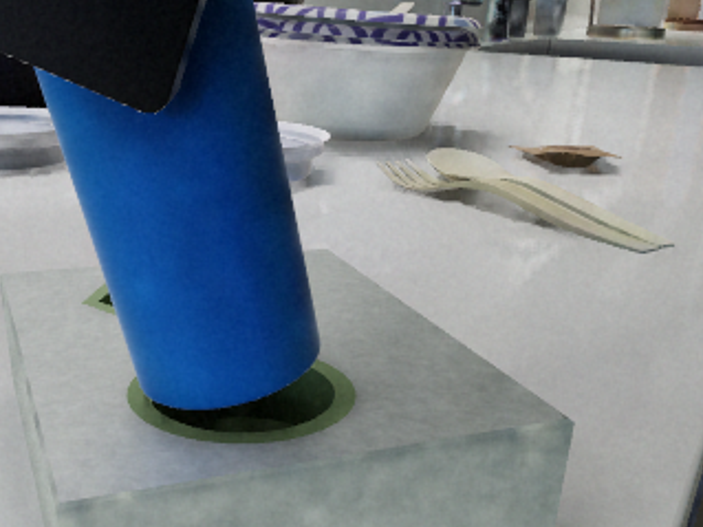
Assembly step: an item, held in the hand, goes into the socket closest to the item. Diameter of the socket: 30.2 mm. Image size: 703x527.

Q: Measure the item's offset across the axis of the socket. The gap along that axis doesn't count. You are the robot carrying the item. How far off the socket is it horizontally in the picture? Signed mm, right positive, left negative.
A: -2 mm
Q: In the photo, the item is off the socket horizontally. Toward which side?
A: The left side
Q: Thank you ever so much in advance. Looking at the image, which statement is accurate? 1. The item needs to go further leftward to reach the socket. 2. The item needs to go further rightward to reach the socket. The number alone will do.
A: 2
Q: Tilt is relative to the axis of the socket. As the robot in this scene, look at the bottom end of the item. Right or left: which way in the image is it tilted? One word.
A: right
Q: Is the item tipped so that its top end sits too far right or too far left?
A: left
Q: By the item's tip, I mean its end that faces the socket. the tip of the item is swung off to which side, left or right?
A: right
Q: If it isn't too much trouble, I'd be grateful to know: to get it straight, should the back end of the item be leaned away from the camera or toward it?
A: Away
